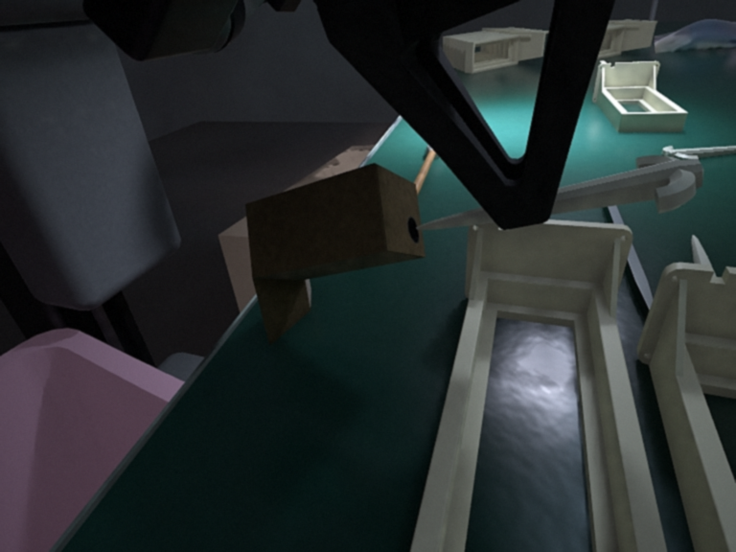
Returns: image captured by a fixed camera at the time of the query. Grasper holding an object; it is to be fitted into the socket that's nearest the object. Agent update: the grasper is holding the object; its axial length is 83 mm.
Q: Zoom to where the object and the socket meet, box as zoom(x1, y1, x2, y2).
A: zoom(380, 150, 500, 270)
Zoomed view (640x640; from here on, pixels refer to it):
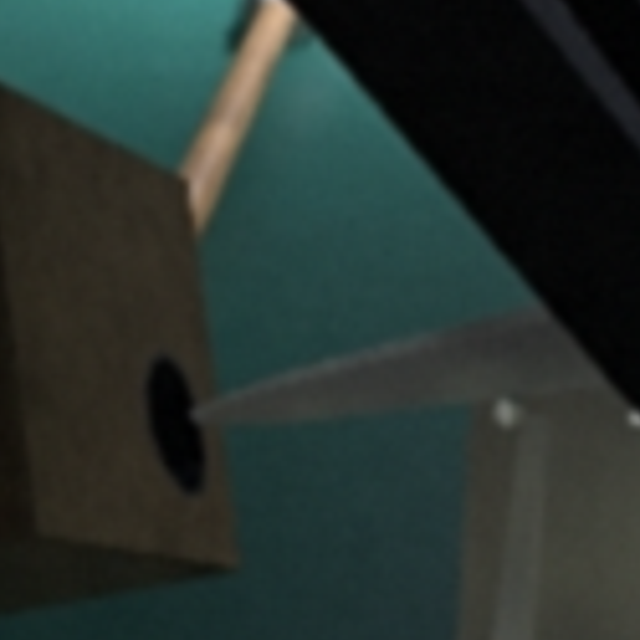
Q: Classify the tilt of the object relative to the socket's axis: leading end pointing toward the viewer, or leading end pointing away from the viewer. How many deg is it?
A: Toward, 2 degrees
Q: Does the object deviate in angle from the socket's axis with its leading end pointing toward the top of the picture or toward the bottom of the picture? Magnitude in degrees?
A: Up, 1 degree
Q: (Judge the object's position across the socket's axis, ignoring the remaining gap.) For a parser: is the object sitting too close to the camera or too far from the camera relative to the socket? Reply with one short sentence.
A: It is too close to the camera.
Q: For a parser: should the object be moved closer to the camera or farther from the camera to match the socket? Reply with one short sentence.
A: It should be moved farther from the camera.
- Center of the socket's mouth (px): (177, 427)
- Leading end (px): (193, 416)
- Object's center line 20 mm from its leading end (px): (488, 357)
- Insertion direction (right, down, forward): [-0.86, 0.15, 0.49]
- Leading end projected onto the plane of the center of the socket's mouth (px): (167, 422)
